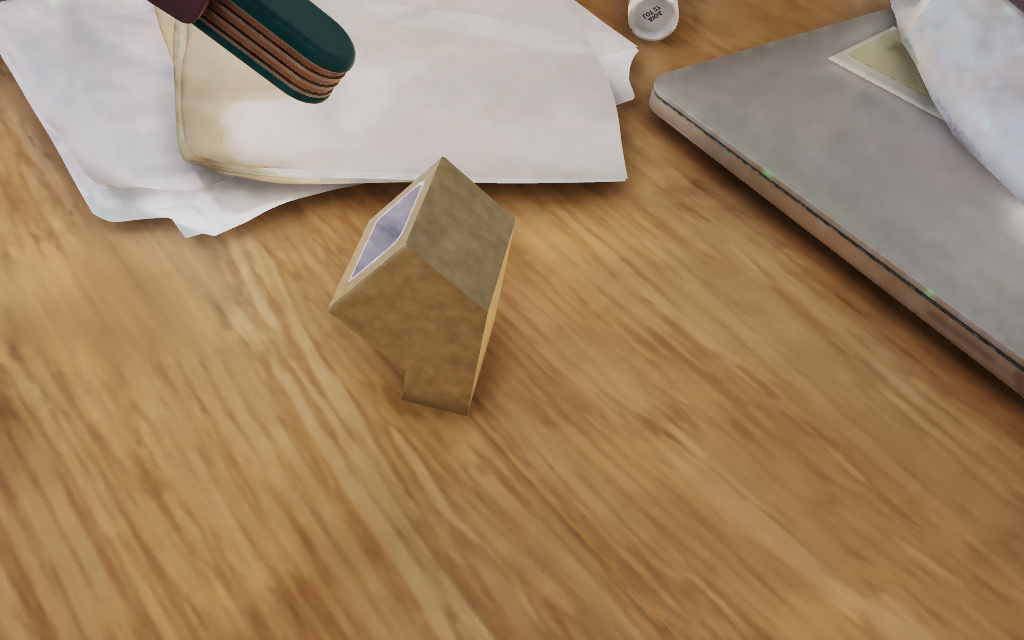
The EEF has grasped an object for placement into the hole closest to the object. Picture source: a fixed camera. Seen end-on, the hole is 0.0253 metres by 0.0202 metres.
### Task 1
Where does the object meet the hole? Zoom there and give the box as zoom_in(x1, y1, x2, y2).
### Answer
zoom_in(120, 0, 600, 480)
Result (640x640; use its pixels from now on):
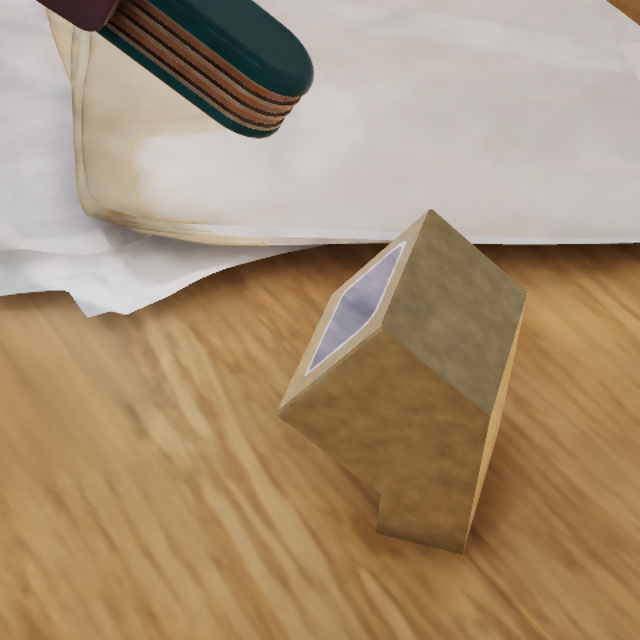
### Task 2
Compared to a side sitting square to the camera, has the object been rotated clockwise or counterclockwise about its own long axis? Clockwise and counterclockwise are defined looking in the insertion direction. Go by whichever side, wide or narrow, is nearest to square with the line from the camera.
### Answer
Clockwise
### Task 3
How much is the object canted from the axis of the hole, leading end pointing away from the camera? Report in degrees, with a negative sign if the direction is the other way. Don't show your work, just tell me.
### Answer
-3
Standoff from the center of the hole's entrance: 31.9 mm
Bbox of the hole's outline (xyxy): [307, 240, 405, 372]
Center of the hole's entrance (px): (356, 305)
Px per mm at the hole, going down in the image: 5.2
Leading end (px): (295, 107)
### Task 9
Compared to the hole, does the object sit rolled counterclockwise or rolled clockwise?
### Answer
Counterclockwise
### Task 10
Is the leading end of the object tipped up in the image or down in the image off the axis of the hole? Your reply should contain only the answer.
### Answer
Up
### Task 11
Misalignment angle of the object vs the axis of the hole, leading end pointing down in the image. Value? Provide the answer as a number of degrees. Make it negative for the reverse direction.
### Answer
-3
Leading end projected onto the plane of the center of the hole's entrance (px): (424, 218)
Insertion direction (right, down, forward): [0.72, 0.59, 0.36]
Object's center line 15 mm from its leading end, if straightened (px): (231, 51)
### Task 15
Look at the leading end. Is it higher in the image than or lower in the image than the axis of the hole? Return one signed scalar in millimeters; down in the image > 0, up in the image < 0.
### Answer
-21.2
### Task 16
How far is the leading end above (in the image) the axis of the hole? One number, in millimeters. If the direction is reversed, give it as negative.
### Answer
21.2
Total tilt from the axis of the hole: 4 deg
